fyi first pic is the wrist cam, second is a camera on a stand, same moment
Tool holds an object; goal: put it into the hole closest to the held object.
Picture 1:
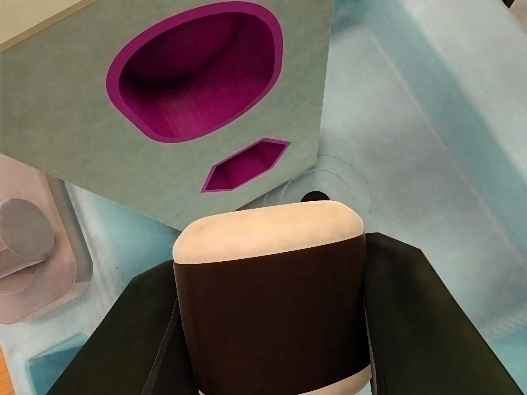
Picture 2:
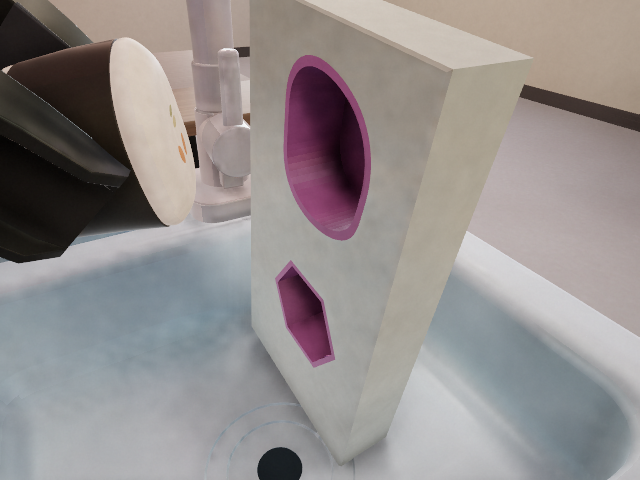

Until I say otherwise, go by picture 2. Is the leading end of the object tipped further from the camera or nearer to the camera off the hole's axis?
nearer

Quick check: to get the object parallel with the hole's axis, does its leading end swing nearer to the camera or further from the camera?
further

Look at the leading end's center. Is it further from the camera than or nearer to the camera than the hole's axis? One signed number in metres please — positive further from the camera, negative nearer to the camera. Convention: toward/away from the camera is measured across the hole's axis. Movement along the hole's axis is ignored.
-0.0036
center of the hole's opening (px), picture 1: (204,83)
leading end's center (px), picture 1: (262,207)
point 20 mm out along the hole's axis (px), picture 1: (242,149)
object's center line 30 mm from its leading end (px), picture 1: (285,363)
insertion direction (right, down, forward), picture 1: [-0.48, -0.84, 0.25]
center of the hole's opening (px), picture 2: (319,152)
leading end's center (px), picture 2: (179,132)
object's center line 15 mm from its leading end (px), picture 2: (111,144)
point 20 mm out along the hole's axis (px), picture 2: (253,167)
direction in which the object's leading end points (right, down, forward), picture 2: [0.98, -0.20, 0.07]
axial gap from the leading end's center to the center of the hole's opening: 0.0373 m
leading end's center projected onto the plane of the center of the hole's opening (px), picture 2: (318,109)
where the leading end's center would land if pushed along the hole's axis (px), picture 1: (181,61)

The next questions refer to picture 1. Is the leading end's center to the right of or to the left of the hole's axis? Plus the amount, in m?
left, 0.0022 m

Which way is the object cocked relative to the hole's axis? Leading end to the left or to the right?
right

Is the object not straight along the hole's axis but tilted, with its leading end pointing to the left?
no
